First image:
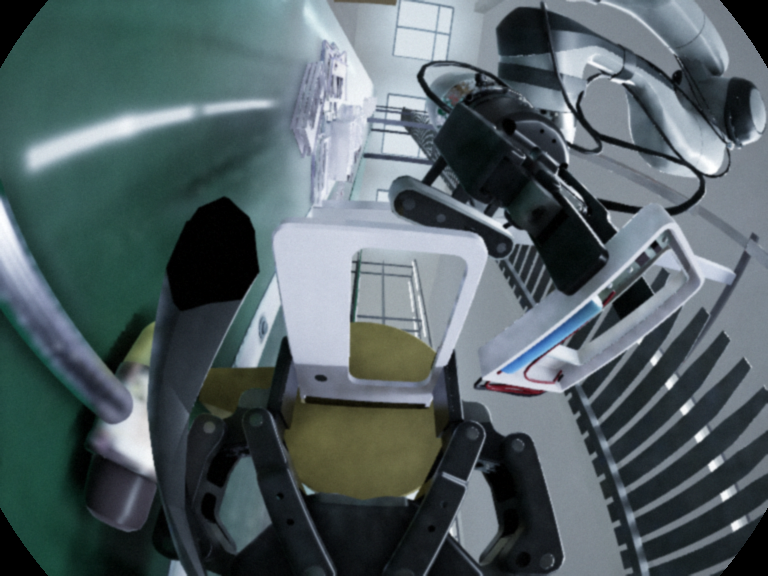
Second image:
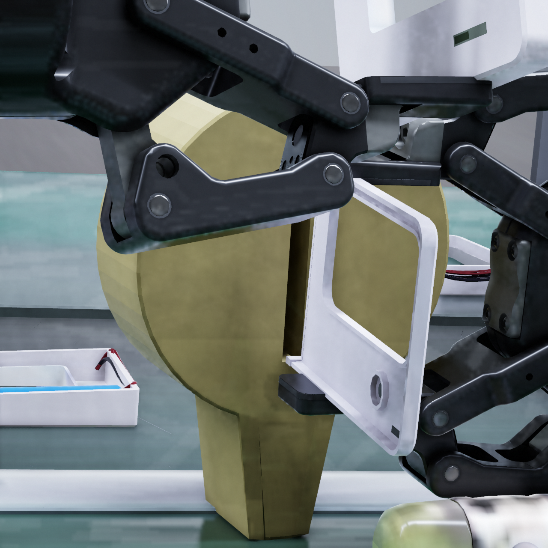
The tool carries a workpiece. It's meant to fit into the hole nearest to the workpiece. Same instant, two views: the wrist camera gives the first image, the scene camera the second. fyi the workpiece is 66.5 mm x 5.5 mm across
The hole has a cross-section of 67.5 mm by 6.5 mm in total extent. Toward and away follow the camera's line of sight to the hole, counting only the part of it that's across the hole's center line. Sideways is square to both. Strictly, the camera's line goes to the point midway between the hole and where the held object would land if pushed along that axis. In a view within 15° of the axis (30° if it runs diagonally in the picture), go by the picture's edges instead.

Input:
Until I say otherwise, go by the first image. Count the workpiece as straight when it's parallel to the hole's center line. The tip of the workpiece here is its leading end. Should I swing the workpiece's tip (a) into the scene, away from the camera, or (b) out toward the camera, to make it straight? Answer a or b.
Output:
a
